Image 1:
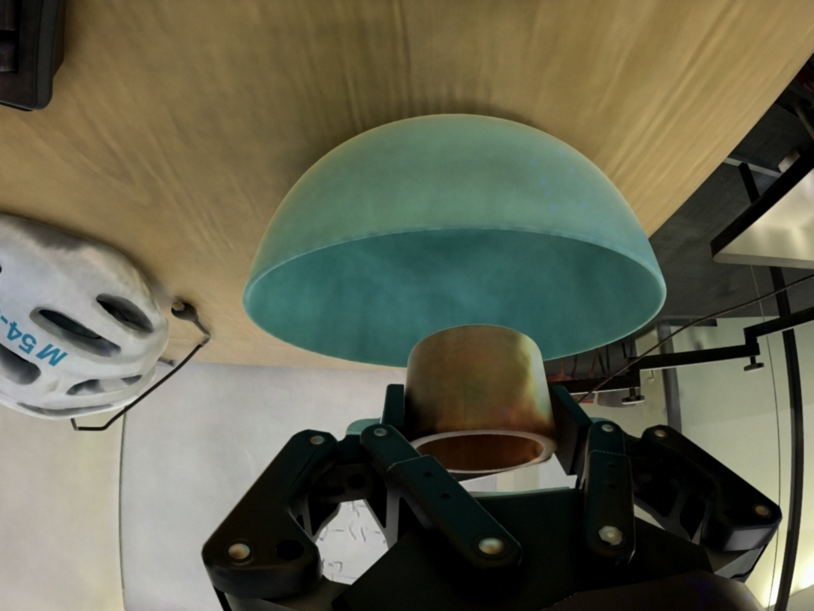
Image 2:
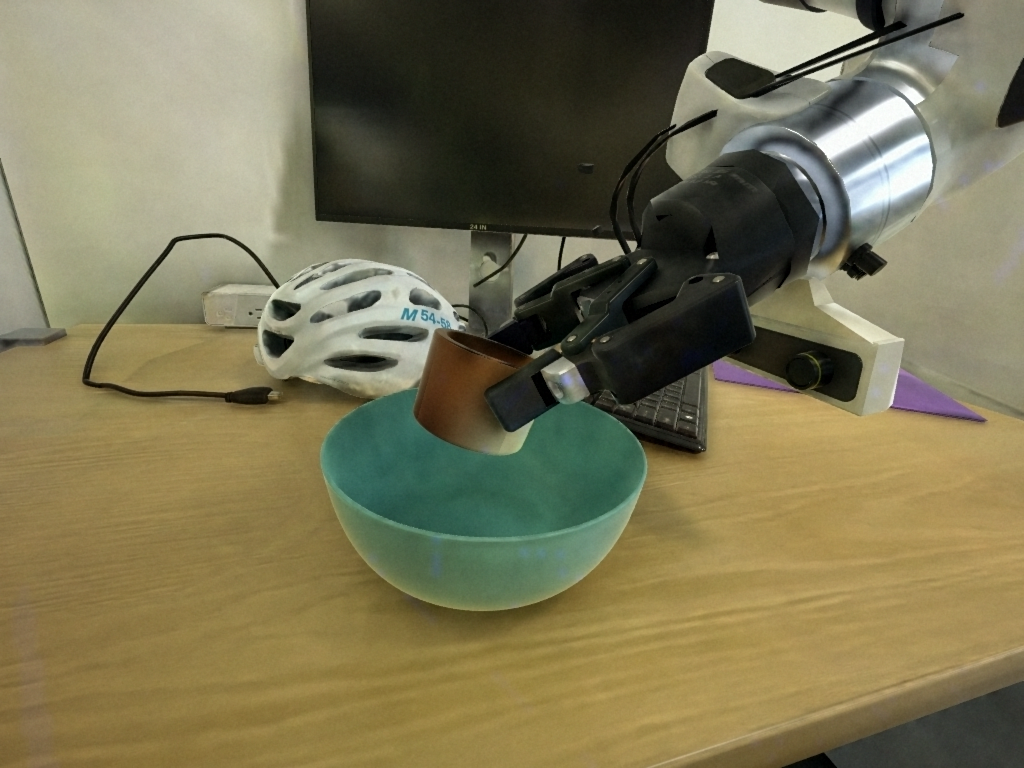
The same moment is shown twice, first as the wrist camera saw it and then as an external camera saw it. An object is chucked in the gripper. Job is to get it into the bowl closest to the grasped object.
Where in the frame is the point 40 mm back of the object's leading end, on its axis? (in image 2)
x=493, y=357

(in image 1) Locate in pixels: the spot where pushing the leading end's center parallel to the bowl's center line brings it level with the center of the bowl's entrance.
x=473, y=338

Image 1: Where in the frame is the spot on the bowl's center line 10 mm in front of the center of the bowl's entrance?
x=456, y=354

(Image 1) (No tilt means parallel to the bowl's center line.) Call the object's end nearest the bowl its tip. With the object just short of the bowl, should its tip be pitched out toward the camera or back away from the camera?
Out toward the camera

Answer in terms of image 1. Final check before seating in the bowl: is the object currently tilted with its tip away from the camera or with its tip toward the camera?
It is tilted with its tip 18° away from the camera.

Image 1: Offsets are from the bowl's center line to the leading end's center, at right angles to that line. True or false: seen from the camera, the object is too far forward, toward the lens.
False

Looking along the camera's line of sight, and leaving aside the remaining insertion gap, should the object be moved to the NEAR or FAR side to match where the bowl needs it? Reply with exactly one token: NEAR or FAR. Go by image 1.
NEAR

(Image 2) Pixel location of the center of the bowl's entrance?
x=487, y=435

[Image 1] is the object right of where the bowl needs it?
yes

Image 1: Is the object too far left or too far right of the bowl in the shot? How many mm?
Right, 8 mm

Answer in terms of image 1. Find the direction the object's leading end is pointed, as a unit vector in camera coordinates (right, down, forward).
[0.06, -0.80, 0.60]

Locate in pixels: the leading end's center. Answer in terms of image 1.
x=474, y=359

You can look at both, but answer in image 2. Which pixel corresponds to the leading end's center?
x=467, y=429

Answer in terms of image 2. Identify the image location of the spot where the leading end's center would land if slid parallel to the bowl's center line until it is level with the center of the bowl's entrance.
x=466, y=445

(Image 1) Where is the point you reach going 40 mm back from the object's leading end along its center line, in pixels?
x=476, y=445

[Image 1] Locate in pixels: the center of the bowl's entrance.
x=455, y=330

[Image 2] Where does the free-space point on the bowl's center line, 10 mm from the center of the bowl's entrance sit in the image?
x=488, y=418
